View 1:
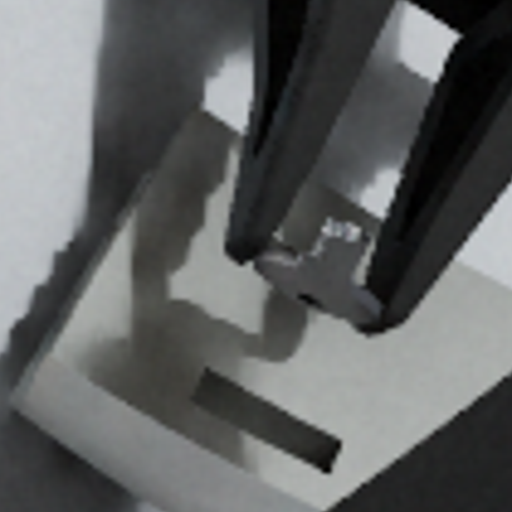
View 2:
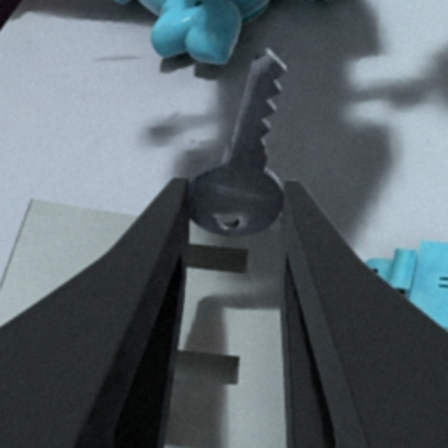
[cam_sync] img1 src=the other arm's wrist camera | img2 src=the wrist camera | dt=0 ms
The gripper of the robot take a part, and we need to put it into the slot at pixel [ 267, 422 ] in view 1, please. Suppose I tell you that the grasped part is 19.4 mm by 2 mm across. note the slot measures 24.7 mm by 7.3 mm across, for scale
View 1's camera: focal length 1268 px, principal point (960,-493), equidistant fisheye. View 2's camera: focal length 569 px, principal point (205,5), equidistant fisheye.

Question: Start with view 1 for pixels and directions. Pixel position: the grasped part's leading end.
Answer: (309,300)

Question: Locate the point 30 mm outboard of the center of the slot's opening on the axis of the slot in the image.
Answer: (322,368)

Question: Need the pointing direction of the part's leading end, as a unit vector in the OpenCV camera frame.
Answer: [-0.53, 0.69, 0.49]

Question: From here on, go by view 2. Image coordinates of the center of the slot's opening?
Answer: (199,256)

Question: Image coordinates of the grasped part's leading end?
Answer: (224,232)

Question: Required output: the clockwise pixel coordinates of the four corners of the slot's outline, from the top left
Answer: (153,238), (248,249), (246,273), (148,262)

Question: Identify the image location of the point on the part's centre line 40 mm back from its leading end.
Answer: (267,63)

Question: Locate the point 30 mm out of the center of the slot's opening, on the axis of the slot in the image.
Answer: (204,189)

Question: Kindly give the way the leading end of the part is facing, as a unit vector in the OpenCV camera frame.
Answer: [-0.16, 0.91, 0.37]

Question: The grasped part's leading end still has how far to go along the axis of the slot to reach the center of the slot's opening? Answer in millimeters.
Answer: 29.1 mm

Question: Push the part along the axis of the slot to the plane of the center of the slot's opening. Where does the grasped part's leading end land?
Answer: (216,292)

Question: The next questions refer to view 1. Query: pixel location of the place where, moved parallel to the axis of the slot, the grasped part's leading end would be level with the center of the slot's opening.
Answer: (257,359)

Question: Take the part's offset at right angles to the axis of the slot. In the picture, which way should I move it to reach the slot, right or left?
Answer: right

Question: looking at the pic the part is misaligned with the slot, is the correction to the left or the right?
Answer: to the right

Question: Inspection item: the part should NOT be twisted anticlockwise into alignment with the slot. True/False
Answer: True

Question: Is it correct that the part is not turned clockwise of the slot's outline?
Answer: Yes

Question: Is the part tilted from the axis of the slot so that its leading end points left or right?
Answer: Right

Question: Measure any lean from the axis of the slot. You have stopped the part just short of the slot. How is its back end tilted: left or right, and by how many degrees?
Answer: Left, 5°

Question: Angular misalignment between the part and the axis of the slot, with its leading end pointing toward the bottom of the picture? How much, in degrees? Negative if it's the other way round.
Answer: -14

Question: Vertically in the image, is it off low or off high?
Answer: High

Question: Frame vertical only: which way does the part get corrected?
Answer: Toward the bottom

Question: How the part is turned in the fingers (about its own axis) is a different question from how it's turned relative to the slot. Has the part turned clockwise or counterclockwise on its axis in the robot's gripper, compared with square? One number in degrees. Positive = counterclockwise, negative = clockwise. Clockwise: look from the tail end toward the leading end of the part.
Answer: 1
